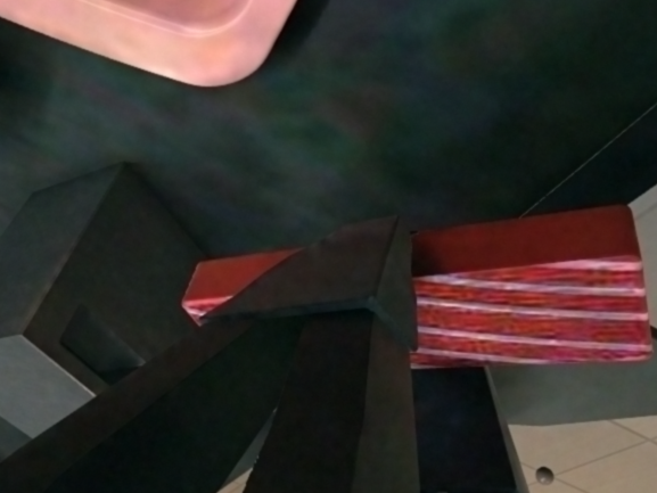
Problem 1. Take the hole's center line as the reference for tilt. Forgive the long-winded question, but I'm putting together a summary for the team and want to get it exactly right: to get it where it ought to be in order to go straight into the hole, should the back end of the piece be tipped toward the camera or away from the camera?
Toward
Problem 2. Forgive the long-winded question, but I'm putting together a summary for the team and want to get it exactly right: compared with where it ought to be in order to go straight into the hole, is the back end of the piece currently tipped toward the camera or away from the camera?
Away
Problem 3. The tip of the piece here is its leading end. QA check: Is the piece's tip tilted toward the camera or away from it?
The tip is tilted 2° toward the camera.
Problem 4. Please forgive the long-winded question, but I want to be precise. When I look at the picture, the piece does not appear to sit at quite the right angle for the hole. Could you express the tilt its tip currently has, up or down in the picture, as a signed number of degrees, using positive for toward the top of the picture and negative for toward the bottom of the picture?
+4°
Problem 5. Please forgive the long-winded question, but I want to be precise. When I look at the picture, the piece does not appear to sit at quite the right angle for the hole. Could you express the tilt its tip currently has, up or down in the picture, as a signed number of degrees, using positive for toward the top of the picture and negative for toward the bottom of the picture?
+4°
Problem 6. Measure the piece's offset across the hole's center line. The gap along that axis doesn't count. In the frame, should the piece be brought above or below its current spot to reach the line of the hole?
Below
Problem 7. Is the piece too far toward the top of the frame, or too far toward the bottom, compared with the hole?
Too far toward the top
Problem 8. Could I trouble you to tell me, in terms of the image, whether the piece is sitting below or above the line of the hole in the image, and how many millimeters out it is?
Above, 3.2 mm
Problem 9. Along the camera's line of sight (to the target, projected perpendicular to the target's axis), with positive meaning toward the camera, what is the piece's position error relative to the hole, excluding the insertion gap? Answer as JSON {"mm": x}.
{"mm": 3.7}
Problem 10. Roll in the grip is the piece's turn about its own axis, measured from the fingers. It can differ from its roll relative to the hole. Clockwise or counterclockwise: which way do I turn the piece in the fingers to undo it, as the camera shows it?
clockwise
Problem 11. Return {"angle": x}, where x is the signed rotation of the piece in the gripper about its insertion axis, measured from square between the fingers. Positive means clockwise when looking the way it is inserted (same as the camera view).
{"angle": -2}
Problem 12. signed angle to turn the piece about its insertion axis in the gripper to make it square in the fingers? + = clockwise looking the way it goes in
+2°
